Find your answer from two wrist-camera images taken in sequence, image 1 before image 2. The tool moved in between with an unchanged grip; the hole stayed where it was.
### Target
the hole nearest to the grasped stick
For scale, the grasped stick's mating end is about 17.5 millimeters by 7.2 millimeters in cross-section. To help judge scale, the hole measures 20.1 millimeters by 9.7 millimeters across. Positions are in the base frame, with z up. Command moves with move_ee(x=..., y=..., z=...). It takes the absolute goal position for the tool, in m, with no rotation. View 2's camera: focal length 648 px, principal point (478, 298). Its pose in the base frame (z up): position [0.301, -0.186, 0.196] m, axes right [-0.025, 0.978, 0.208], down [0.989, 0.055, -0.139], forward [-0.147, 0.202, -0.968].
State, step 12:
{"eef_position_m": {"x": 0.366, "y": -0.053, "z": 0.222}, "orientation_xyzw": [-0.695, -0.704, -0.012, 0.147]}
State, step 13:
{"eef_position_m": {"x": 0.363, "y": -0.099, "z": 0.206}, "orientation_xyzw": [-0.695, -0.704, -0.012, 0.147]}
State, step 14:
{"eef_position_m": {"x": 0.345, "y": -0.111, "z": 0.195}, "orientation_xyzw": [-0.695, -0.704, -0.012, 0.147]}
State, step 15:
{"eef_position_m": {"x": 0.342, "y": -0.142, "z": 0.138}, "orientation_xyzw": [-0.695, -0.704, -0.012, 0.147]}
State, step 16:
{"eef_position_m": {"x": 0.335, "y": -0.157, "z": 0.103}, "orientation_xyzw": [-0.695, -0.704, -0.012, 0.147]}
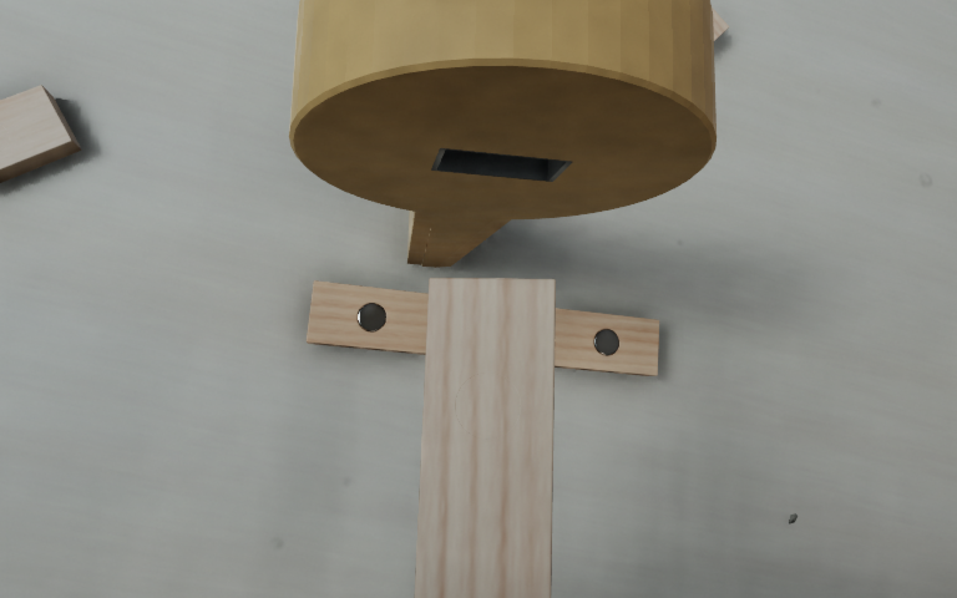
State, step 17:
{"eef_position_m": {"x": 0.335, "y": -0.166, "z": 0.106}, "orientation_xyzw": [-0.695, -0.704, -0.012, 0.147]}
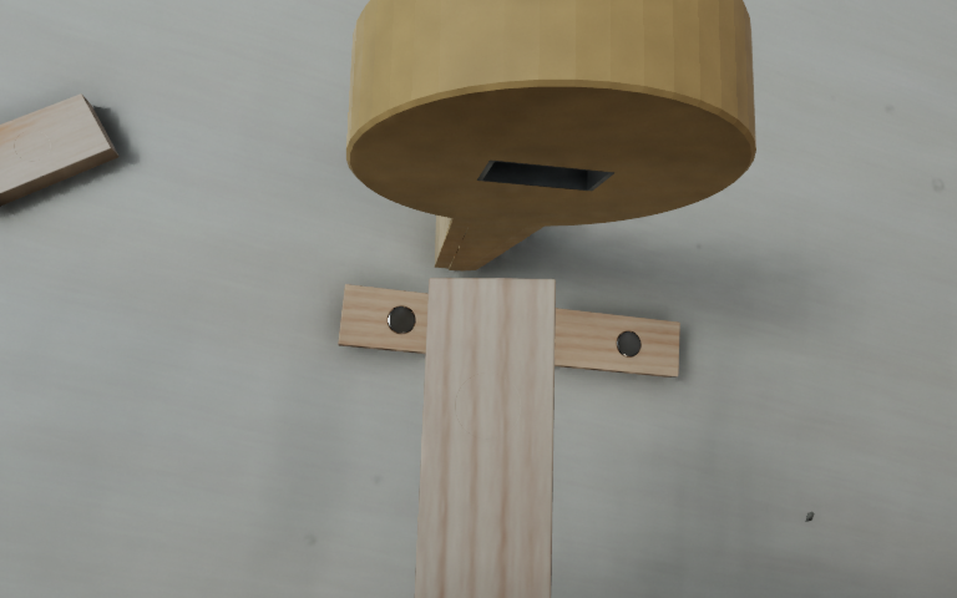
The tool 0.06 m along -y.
move_ee(x=0.335, y=-0.226, z=0.106)

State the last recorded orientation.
[-0.695, -0.704, -0.012, 0.147]
